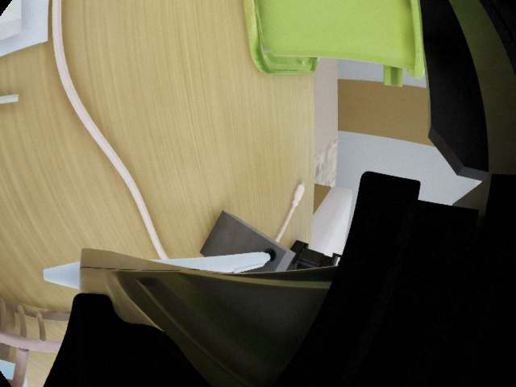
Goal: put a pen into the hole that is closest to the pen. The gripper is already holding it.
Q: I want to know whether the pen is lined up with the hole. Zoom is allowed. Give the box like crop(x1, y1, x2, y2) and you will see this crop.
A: crop(200, 210, 300, 310)
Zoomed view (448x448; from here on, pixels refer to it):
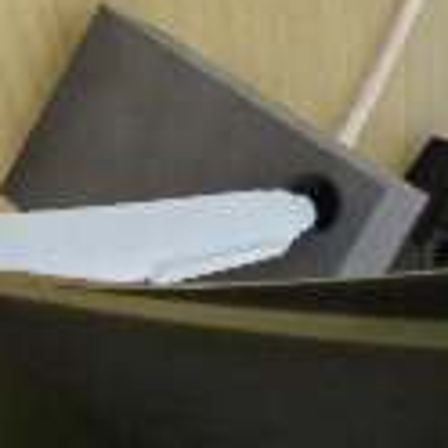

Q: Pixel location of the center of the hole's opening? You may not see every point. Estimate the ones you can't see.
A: [310, 203]

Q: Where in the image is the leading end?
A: [298, 213]

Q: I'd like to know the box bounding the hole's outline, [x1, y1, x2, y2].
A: [281, 172, 339, 234]

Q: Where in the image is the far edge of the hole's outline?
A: [281, 199]

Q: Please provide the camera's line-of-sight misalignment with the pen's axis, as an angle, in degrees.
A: 25°

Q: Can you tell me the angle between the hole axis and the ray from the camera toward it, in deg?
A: 25°

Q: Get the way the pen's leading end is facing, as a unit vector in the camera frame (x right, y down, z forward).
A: [0.44, 0.19, 0.88]

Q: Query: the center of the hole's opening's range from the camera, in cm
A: 17.3 cm

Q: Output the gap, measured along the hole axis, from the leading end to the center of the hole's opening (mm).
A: 1.5 mm

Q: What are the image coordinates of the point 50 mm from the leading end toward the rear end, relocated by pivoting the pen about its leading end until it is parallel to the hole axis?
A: [138, 191]

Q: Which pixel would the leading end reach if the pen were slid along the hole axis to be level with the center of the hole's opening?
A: [302, 213]

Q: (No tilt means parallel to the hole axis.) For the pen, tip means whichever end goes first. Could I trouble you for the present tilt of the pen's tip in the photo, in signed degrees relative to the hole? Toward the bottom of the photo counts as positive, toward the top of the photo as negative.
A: -7°

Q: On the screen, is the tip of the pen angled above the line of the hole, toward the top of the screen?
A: Yes

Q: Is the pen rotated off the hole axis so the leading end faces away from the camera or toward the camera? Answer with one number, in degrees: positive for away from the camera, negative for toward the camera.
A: 2

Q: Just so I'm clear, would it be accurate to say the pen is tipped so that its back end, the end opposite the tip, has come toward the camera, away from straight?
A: Yes
